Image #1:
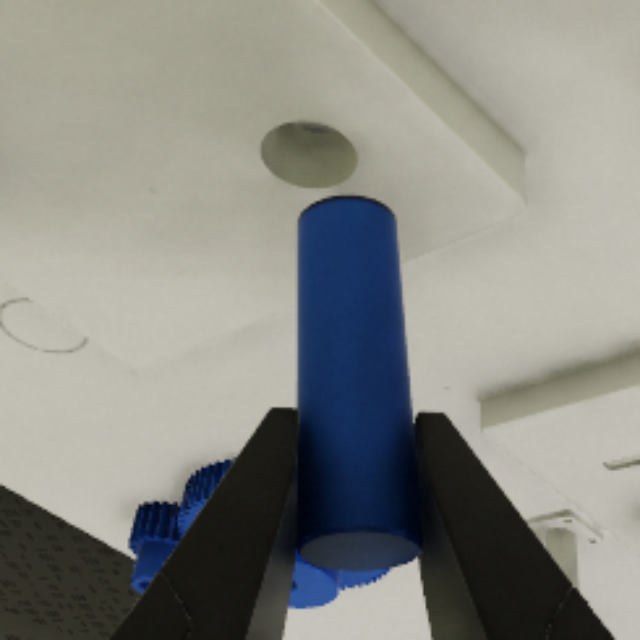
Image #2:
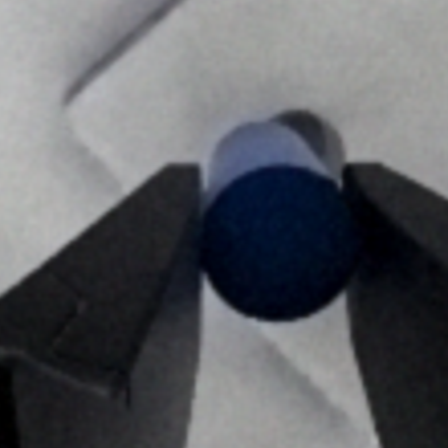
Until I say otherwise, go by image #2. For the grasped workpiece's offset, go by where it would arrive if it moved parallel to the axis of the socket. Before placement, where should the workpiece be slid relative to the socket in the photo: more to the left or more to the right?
It should be slid more to the right.

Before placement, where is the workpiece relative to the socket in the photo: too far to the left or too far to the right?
It's too far to the left.

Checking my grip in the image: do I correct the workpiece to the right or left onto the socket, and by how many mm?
Right, 7.9 mm

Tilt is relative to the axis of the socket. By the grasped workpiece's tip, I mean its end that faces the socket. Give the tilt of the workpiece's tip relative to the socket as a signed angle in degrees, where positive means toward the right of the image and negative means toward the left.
+8°

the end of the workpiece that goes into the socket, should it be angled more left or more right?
left

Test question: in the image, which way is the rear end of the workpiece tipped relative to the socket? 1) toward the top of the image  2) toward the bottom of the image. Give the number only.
1
